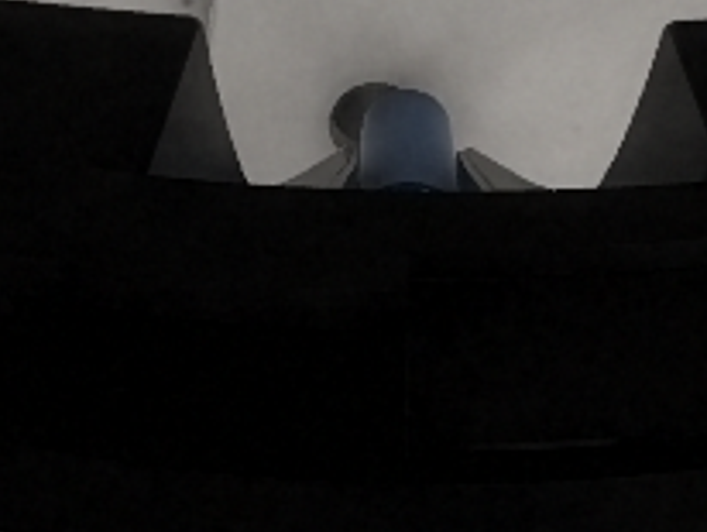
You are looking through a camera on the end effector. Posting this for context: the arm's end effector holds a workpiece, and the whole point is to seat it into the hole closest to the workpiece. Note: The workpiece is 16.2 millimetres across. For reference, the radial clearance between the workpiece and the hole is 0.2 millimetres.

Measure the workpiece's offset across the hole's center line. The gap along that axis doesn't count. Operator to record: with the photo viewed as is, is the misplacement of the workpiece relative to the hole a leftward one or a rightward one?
Rightward
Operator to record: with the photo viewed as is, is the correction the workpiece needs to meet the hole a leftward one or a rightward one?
Leftward
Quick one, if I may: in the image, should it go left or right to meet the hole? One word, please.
left
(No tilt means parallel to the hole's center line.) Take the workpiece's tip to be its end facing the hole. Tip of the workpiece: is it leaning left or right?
Right.
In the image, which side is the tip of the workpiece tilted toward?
Right
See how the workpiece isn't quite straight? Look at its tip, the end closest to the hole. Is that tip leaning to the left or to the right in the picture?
Right
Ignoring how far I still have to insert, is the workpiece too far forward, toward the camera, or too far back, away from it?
It's too far back.
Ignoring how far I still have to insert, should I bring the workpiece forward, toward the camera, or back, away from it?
I should bring it forward.
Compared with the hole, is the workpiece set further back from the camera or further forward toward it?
Further back
